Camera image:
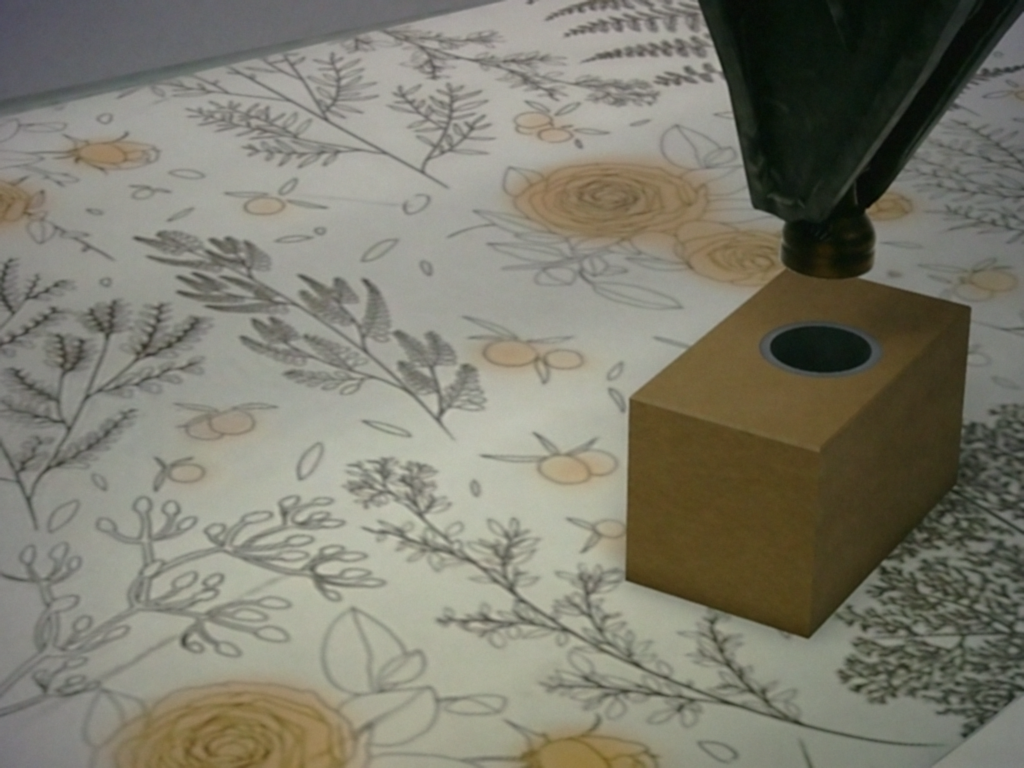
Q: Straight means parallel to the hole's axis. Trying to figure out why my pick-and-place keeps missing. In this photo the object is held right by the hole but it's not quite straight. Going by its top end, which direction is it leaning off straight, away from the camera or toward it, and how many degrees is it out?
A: Away from the camera, 3°
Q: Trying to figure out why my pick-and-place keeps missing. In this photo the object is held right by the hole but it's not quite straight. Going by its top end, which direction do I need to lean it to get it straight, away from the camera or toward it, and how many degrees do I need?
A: Toward the camera, 3°
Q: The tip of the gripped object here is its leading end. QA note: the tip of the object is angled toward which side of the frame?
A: Left
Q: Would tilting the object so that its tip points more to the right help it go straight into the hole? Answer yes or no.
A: yes
